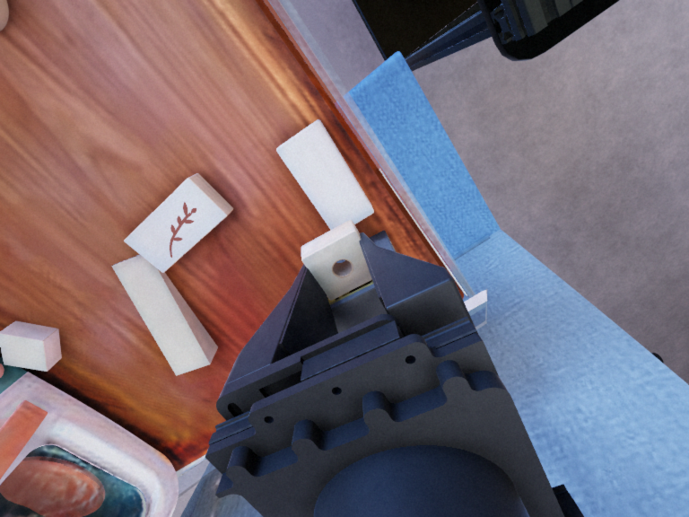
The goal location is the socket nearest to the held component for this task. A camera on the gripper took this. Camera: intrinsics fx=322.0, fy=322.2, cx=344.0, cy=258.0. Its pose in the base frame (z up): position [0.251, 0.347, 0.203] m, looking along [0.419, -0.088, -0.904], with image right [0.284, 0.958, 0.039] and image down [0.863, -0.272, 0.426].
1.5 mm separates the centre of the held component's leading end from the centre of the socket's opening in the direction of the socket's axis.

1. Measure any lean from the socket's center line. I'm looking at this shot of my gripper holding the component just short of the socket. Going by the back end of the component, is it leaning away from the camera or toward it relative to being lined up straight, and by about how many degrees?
Toward the camera, 5°
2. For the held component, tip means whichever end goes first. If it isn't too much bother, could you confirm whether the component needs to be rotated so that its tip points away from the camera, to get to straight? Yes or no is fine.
No
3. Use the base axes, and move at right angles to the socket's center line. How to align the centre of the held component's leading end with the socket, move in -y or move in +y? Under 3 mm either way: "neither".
-y
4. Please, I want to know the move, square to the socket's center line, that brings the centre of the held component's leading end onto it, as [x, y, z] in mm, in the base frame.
[1.6, -7.2, -1.2]
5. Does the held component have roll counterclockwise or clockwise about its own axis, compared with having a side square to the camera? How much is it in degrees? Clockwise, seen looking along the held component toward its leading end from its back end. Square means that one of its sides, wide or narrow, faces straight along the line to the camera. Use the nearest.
Clockwise, 9°
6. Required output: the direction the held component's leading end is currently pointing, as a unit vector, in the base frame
[0.98, 0.20, -0.09]
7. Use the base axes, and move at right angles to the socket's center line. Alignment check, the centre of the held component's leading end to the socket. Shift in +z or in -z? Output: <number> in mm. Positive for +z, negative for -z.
-1.2
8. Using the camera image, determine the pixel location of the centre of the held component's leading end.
(353, 281)
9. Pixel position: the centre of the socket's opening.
(343, 288)
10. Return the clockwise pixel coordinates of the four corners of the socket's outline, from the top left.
(317, 292), (367, 267), (371, 282), (316, 309)
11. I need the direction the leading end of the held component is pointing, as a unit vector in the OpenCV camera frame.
[0.47, 0.75, 0.47]
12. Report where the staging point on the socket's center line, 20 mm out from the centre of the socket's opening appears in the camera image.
(324, 259)
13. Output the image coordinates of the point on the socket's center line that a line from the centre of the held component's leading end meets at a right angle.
(341, 286)
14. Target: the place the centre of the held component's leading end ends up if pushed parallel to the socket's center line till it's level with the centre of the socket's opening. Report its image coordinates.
(354, 283)
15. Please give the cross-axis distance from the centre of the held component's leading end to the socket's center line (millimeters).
7.5 mm
